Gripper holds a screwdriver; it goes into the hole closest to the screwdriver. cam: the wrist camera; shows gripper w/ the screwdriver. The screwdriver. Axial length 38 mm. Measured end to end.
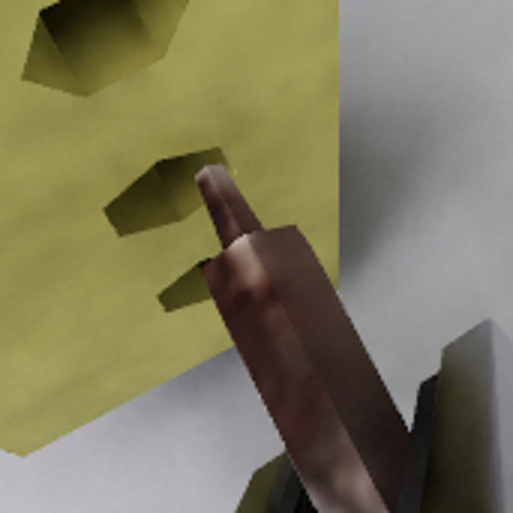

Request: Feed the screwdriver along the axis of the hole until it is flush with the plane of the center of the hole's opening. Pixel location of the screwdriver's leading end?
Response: (197, 151)

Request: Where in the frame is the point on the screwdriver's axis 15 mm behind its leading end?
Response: (303, 359)

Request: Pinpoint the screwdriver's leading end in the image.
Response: (209, 174)

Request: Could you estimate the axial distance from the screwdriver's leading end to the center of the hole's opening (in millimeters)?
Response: 2

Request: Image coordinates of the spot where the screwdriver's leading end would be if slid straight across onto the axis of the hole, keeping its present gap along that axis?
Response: (184, 214)

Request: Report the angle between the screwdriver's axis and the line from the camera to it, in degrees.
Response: 61

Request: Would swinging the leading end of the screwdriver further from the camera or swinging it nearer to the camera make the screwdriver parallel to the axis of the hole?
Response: nearer

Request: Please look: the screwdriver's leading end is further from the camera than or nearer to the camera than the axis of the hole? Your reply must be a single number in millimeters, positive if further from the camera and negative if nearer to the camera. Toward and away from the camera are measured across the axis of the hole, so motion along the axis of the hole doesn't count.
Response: -4

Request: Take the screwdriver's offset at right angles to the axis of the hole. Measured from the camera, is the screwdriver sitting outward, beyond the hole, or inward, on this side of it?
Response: Inward

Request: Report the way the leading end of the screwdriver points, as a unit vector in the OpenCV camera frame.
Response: [-0.44, -0.86, 0.25]

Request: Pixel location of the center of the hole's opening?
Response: (172, 192)

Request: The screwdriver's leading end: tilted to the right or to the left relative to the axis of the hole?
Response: right

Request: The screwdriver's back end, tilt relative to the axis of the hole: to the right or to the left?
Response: left

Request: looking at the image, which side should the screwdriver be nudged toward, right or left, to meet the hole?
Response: left

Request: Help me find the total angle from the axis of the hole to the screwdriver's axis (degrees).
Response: 5
